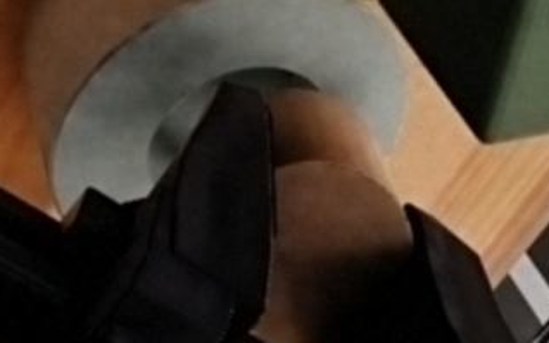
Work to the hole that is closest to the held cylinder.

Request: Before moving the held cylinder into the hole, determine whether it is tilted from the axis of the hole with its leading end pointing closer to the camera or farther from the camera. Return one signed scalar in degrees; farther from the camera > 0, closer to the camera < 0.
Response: 24

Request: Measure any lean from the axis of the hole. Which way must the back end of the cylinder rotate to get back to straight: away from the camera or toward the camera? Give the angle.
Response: Away from the camera, 24°

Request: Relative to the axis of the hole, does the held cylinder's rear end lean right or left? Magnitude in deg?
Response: Left, 8°

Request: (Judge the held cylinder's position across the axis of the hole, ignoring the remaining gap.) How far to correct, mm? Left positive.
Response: 5.3 mm

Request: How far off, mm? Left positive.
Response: -5.3 mm

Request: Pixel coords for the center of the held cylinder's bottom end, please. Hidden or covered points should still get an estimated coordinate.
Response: [292, 171]

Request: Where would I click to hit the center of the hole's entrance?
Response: [241, 143]

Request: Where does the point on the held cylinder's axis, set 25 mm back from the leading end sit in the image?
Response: [305, 248]

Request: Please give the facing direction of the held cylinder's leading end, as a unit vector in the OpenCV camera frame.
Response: [-0.14, -0.25, 0.96]

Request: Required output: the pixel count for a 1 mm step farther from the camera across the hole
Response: 4.3

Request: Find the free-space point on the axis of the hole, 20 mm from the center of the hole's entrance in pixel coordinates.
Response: [282, 229]

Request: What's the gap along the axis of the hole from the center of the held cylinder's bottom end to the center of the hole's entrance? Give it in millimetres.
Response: 9.7 mm

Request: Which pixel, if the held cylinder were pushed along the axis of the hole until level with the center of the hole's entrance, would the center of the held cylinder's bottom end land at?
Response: [272, 132]
